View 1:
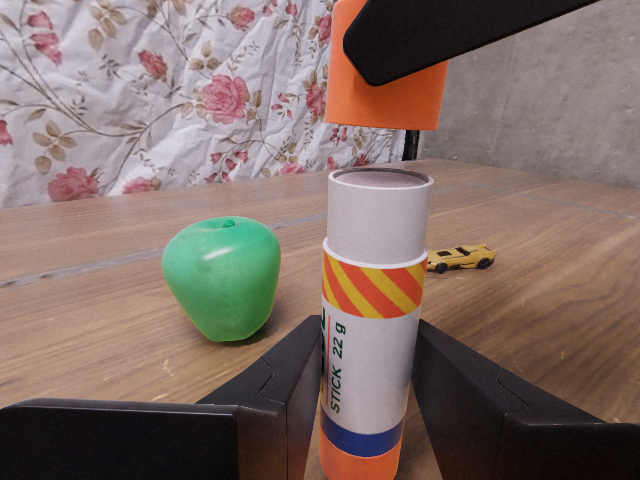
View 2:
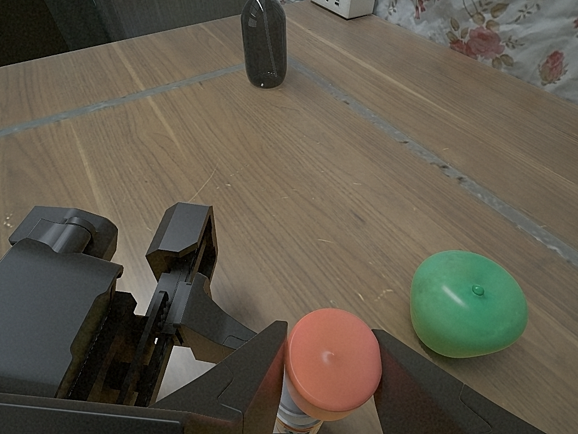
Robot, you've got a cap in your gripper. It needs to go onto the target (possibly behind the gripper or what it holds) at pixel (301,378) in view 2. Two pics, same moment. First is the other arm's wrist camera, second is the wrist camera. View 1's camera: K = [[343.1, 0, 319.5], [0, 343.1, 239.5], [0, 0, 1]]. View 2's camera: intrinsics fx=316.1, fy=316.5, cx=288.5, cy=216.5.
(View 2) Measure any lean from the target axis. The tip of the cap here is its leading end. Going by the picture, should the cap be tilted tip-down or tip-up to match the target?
tip-down
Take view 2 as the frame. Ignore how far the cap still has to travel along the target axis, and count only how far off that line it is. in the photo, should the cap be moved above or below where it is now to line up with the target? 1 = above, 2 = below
1
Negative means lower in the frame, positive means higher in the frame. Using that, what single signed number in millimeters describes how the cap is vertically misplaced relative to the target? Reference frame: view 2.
-0.7 mm
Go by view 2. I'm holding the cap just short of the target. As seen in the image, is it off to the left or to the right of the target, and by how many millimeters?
To the right, 7.7 mm
